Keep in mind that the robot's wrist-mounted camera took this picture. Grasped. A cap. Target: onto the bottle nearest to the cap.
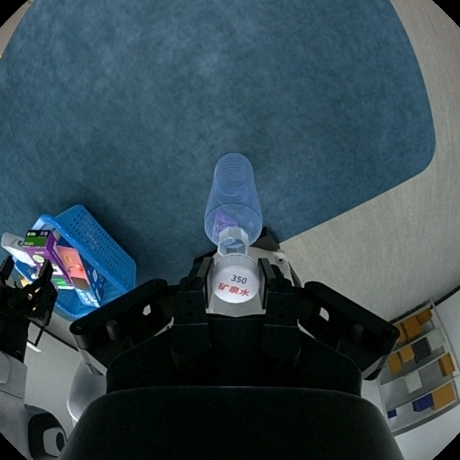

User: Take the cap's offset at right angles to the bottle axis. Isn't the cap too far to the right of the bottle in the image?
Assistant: Yes

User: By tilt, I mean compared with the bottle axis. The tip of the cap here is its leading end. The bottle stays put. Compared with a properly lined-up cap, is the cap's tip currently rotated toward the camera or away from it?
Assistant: The tip is rotated 14° away from the camera.

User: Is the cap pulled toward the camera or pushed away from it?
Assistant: pulled

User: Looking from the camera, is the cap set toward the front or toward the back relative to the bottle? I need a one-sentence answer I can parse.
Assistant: It is set toward the front.

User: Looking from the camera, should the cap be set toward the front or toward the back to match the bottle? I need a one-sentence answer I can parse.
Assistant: It should be set toward the back.
